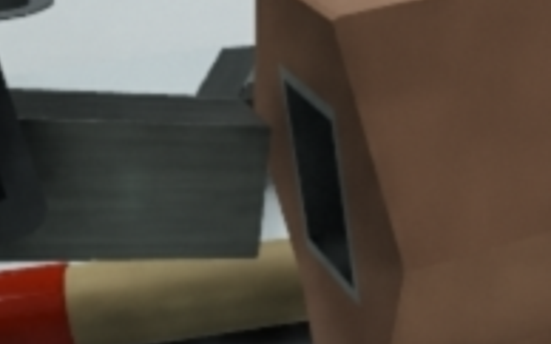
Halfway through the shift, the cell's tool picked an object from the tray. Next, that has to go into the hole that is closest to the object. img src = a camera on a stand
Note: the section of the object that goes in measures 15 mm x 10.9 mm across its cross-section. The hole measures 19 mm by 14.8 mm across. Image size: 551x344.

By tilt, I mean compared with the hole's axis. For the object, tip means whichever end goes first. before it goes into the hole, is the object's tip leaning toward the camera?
no
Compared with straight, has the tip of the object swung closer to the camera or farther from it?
farther
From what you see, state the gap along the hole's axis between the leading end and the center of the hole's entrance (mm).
5.1 mm
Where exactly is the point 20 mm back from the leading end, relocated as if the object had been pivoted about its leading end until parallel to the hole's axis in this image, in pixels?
(73, 222)
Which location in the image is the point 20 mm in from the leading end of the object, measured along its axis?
(67, 175)
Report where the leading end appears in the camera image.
(251, 177)
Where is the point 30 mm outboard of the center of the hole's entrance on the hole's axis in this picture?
(37, 256)
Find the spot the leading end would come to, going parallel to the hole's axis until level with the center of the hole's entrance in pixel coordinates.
(294, 166)
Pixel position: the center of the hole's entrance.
(318, 184)
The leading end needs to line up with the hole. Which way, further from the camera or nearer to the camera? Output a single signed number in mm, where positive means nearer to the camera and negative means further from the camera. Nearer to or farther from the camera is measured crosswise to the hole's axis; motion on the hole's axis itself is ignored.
8.2
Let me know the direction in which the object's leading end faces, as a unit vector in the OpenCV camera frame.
[0.90, -0.06, 0.43]
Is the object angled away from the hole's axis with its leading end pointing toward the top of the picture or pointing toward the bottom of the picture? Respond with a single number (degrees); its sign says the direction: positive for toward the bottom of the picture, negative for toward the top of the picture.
13.9
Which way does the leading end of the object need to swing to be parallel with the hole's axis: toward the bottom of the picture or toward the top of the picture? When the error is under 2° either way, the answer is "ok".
Up
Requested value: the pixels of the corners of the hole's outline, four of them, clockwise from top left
(283, 79), (331, 120), (354, 290), (308, 238)
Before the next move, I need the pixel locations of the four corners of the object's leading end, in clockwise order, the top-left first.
(243, 96), (273, 125), (259, 258), (232, 223)
